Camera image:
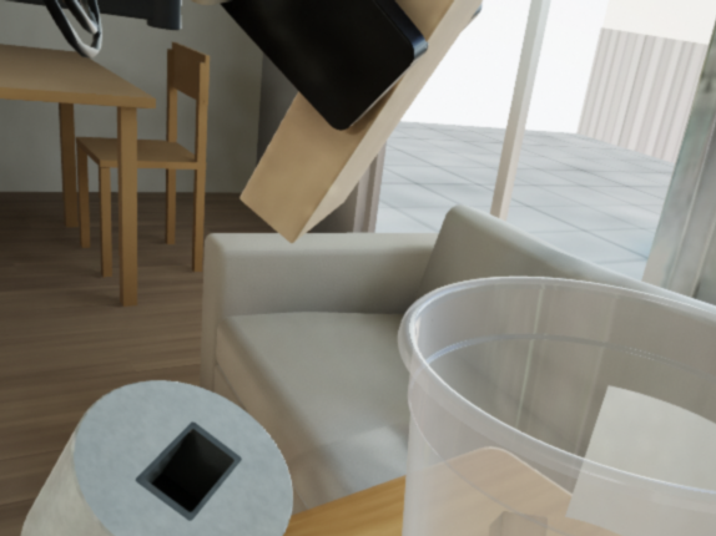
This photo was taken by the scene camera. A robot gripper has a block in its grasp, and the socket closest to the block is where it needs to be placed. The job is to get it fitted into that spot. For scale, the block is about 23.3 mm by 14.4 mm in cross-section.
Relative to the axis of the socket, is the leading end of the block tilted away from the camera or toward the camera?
Away
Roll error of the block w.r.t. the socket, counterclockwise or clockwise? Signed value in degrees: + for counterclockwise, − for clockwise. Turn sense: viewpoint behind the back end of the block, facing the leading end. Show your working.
Across its leading end, its midline runs from (268, 178) to (319, 223)
Matched to the socket, that would run from (267, 179) to (319, 222)
So it's rolled about 2° clockwise
Final answer: -2
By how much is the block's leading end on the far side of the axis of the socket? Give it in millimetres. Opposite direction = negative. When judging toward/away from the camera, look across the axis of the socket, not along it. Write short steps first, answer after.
Leading end at (293, 201), socket at (191, 468)
Gap along the axis ≈ 83.6 mm
Pushed straight in, it lands at (149, 425)
Its miss has a component of 15.3 px away from the camera
Scale that way ≈ 2.82 px/mm
Offset = 15.3 / 2.82 = 5.4 mm
Final answer: 5.4
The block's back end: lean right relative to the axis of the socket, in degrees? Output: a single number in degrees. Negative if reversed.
0
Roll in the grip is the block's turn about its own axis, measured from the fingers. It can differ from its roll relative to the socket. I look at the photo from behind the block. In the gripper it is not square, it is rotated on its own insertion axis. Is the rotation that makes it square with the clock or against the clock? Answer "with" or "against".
against
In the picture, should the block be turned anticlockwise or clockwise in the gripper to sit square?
anticlockwise
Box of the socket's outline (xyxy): [143, 428, 235, 513]
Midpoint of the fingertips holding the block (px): (414, 66)
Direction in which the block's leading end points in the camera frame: [-0.54, 0.53, 0.65]
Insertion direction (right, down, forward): [-0.57, 0.63, 0.52]
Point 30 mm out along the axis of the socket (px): (239, 403)
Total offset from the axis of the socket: 16.9 mm
